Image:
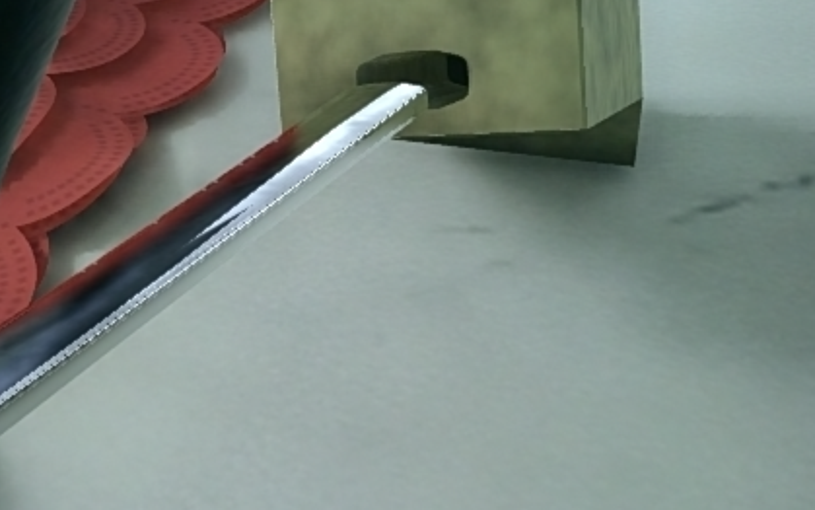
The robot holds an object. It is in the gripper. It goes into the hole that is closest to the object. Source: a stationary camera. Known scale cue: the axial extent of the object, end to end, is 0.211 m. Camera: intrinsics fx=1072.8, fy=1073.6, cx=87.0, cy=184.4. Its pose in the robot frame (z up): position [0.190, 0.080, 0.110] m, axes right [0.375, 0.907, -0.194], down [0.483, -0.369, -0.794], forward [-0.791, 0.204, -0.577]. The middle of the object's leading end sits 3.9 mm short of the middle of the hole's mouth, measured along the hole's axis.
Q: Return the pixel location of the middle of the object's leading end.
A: [391, 94]
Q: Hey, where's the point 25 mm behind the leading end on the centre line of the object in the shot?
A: [297, 161]
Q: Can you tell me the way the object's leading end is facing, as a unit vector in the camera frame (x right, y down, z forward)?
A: [0.60, -0.34, 0.72]
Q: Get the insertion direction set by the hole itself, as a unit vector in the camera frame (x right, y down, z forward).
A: [0.57, -0.15, 0.81]
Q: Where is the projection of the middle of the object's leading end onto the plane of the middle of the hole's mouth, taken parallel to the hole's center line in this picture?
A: [402, 92]
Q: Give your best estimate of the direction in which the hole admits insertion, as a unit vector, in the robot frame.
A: [-0.50, 0.73, -0.46]
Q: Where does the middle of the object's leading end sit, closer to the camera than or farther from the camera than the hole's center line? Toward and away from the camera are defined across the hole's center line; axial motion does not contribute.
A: Farther
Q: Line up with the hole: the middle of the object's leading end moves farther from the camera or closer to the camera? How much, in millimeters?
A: 1.4 mm closer
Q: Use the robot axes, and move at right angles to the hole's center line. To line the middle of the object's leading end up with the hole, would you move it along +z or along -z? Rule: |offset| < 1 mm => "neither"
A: +z
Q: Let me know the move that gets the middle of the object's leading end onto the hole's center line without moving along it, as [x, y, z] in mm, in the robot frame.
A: [0.4, 1.1, 1.4]
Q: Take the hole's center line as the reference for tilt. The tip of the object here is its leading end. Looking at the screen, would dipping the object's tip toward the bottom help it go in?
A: Yes
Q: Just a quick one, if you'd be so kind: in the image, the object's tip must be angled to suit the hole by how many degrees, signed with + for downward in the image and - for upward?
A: +10°
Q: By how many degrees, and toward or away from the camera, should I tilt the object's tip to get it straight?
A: 7 degrees, away from the camera.
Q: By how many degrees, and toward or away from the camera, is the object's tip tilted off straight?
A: 7 degrees, toward the camera.
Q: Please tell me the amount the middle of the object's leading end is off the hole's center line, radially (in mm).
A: 1.8
